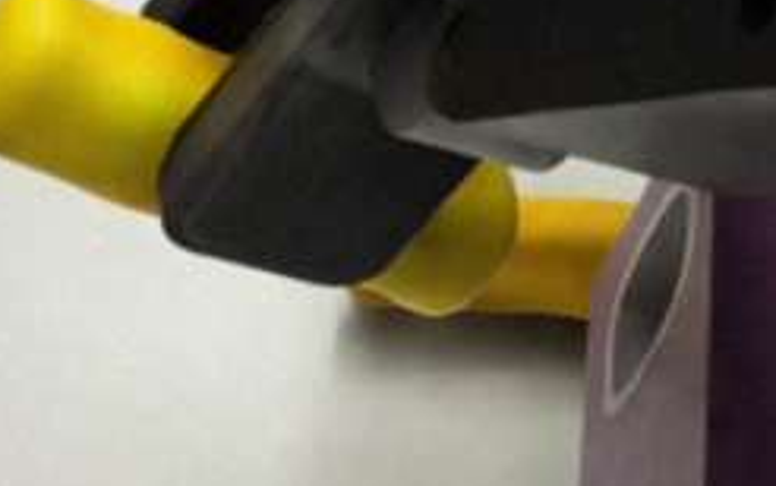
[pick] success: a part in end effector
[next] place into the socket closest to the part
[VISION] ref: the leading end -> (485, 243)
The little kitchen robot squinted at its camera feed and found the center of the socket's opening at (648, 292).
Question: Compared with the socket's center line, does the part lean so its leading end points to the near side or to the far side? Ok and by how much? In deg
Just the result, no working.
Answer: 19.7 degrees to the far side

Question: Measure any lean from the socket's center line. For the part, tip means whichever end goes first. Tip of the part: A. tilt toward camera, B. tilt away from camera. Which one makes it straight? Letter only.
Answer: A

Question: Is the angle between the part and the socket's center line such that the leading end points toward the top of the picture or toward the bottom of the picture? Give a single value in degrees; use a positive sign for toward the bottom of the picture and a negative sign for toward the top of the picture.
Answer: 1.9

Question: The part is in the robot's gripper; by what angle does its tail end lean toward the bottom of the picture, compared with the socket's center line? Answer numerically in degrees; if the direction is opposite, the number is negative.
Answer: -1.9

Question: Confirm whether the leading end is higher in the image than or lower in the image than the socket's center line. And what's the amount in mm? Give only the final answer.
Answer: 0.6 mm lower

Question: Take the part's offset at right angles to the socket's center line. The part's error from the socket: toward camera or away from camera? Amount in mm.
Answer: Away from camera, 3.9 mm.
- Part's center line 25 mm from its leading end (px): (254, 155)
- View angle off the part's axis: 58.4 degrees
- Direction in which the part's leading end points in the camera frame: [0.76, 0.32, 0.57]
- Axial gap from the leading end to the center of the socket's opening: 14.7 mm
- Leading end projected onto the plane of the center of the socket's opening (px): (636, 295)
